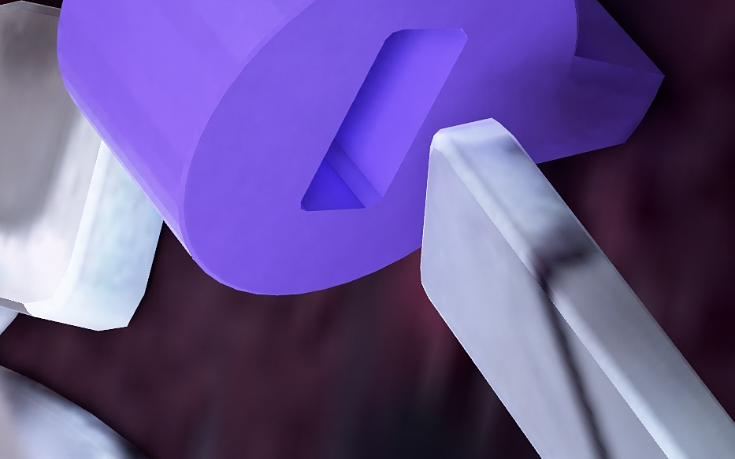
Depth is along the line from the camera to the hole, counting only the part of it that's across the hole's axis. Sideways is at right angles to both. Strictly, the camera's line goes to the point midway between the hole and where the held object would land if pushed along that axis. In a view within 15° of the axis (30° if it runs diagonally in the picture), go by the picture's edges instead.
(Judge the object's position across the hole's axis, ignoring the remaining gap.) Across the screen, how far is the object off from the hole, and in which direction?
1 mm to the right
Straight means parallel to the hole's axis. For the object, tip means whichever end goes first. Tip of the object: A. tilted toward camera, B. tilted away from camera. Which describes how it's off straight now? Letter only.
B
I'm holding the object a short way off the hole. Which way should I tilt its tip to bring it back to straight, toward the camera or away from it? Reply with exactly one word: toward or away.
toward
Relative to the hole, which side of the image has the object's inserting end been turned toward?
Right
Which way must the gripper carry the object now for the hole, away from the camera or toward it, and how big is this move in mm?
Toward the camera, 5 mm.
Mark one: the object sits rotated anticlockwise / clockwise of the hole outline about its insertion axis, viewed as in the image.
anticlockwise
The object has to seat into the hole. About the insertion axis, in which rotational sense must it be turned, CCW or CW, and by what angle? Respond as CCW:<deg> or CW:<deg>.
CW:20
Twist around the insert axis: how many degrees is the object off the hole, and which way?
20°, counterclockwise
